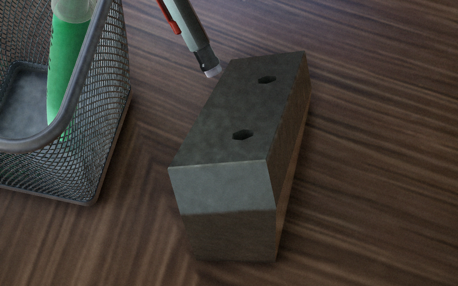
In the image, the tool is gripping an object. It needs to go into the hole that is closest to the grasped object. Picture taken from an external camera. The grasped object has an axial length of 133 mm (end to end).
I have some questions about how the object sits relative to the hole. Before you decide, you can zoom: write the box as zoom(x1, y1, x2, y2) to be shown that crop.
zoom(130, 10, 330, 210)
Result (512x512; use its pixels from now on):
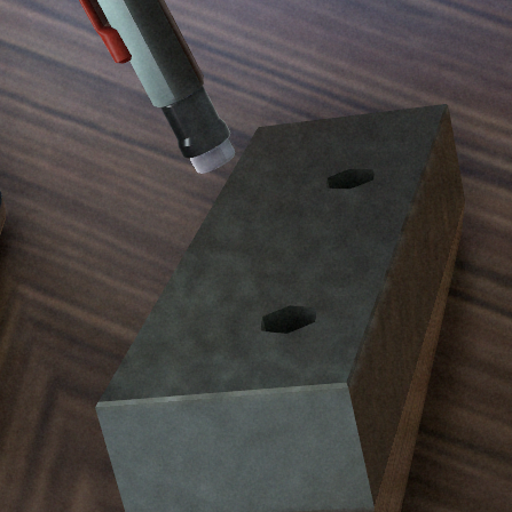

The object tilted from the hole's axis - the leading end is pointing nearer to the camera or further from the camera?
Nearer

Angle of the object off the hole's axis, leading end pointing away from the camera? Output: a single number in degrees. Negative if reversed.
-8

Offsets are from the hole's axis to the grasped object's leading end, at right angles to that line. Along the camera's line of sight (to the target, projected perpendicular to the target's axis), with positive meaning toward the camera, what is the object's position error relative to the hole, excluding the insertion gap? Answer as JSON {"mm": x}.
{"mm": -2}

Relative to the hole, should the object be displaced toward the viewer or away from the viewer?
Toward the viewer

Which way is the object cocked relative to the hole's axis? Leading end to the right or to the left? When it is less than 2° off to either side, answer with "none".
Right

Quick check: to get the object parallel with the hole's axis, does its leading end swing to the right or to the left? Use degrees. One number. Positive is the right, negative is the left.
-14
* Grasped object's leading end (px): (217, 164)
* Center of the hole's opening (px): (288, 319)
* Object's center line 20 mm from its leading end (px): (153, 43)
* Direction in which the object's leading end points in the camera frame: [0.45, 0.84, 0.29]
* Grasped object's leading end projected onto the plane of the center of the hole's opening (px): (254, 320)
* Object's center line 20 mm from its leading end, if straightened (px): (186, 35)
